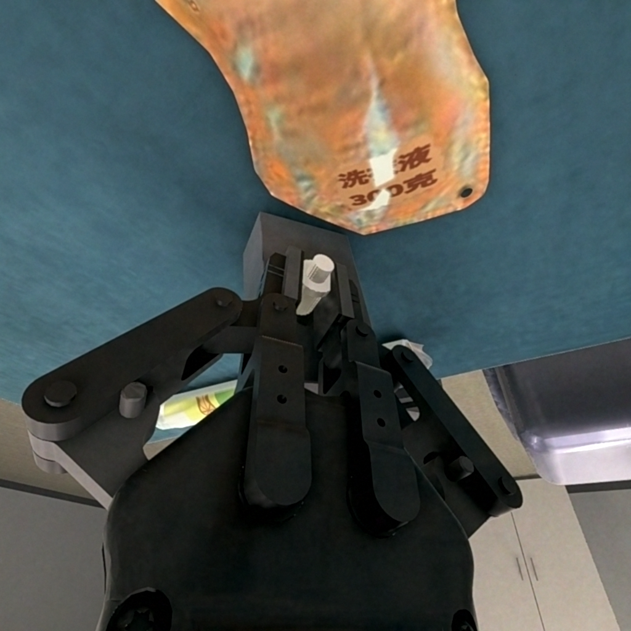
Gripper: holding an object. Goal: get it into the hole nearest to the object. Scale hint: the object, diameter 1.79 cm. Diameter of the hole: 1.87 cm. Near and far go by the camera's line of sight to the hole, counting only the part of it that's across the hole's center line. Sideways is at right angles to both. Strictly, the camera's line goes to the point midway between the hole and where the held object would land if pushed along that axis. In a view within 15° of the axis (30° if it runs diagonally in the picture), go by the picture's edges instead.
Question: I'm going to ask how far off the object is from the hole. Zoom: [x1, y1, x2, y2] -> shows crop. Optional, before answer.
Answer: [260, 230, 370, 340]
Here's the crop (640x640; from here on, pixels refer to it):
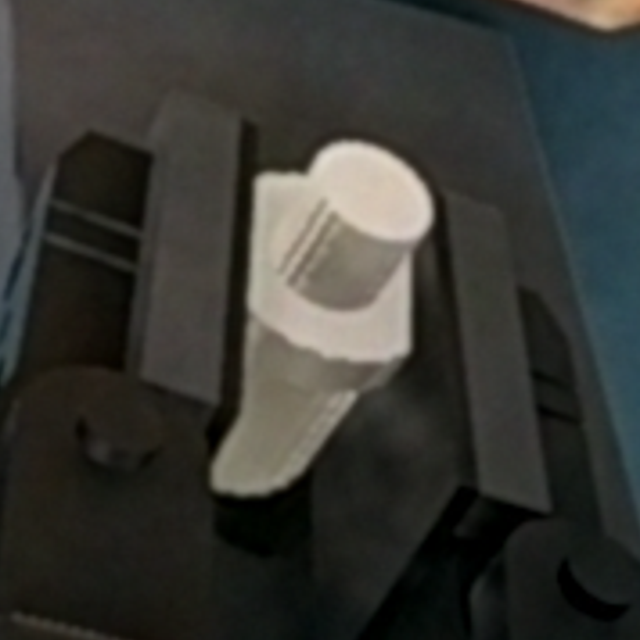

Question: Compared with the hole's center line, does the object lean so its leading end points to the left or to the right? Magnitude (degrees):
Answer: 0°

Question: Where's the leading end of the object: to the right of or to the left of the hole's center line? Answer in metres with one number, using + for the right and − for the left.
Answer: -0.004

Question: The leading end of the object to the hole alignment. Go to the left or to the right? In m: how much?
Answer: right, 0.004 m

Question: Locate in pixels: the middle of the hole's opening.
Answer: (259, 463)

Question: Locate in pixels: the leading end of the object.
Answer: (220, 422)

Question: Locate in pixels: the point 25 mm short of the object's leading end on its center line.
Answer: (356, 217)

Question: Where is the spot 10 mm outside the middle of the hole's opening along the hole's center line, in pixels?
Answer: (310, 390)

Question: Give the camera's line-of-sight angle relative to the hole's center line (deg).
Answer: 44°

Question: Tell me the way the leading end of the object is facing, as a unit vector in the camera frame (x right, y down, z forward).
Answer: [-0.42, 0.56, 0.72]

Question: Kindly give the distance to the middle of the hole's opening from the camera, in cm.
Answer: 16.2 cm

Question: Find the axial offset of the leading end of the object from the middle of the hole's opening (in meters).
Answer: 0.003 m

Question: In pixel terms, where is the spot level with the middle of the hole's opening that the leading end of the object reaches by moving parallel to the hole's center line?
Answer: (205, 445)

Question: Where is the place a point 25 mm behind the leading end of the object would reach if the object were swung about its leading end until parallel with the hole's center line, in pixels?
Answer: (355, 215)

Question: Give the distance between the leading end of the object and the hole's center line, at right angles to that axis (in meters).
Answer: 0.005 m
